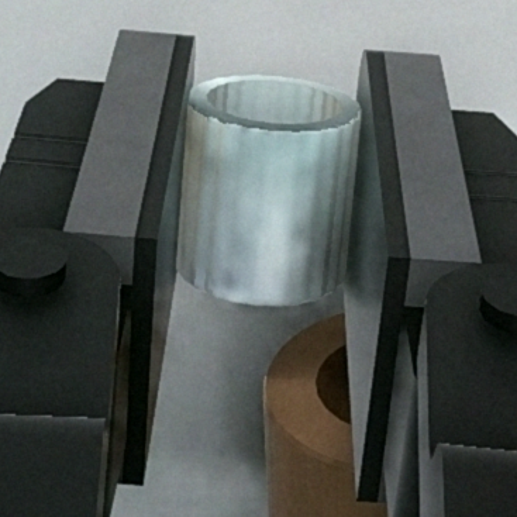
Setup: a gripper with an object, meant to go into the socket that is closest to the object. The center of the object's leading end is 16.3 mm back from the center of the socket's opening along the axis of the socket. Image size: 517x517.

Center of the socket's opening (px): [398, 381]
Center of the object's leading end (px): [259, 272]
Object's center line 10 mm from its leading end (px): [268, 170]
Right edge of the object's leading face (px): [345, 280]
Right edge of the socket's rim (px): [482, 380]
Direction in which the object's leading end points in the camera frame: [-0.09, 0.95, 0.29]
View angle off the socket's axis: 53.1°
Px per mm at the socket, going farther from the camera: 6.3
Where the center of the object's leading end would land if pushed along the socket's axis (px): [265, 417]

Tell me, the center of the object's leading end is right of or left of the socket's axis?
Left

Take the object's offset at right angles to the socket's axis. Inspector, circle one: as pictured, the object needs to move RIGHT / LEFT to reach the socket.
Right

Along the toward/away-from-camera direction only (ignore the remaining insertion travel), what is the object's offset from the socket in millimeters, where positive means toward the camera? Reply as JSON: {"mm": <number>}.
{"mm": 5.1}

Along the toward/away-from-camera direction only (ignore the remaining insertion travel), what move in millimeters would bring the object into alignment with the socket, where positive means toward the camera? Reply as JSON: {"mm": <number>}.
{"mm": -5.1}

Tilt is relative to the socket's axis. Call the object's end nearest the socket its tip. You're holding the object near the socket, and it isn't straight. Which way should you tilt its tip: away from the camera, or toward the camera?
away

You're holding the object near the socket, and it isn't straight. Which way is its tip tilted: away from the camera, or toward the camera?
toward

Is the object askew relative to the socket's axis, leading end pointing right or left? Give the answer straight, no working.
Left

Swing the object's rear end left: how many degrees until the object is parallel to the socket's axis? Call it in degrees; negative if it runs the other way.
+6.5
